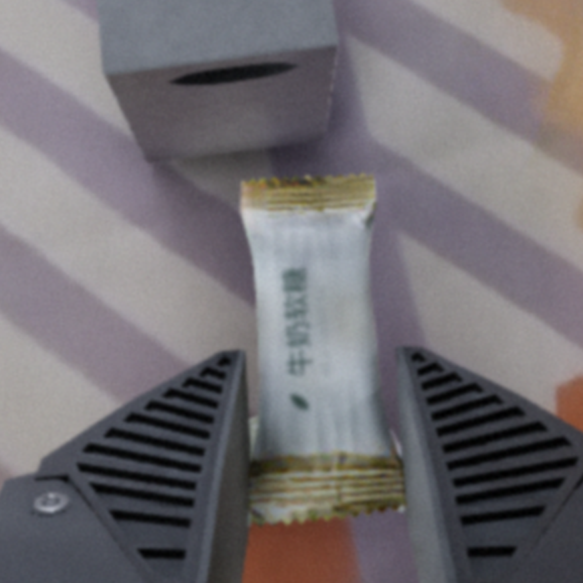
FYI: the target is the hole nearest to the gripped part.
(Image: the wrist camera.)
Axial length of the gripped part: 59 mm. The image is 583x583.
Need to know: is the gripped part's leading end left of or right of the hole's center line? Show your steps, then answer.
Leading end at [307, 175], hole at [235, 74]
Gap along the axis ≈ 19.3 mm
Pushed straight in, it lands at [292, 79]
Its miss has a component of 56.1 px right
Scale that way ≈ 5.15 px/mm
Offset = 56.1 / 5.15 = 10.9 mm
Answer: right
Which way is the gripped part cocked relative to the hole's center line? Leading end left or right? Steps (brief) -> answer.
Leading end at [307, 175]
50 mm back along its center line: [326, 466]
If it were straight, that would be at [351, 464]
The difference has a component of 24.9 px left
At about 5.94 px/mm, that's 24.9 / 5.94 = 4.2 mm
Its tail end leans asin(4.2 / 50) = 5° that way, so its leading end points right
Answer: right
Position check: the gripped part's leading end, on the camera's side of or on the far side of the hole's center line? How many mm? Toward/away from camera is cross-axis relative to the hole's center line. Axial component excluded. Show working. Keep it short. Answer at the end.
Leading end at [307, 175], hole at [235, 74]
Gap along the axis ≈ 19.3 mm
Pushed straight in, it lands at [292, 79]
Its miss has a component of 12.9 px away from the camera
Scale that way ≈ 1.65 px/mm
Offset = 12.9 / 1.65 = 7.8 mm
Answer: 7.8 mm to the far side
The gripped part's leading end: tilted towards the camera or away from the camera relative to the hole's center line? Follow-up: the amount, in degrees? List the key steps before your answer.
If it were straight, the gripped part would be seen about 77° from end-on
It's seen about 73° from end-on
Its tail end leans 77 - 73 = 4° towards the camera, so its leading end points away from the camera
Answer: 4° away
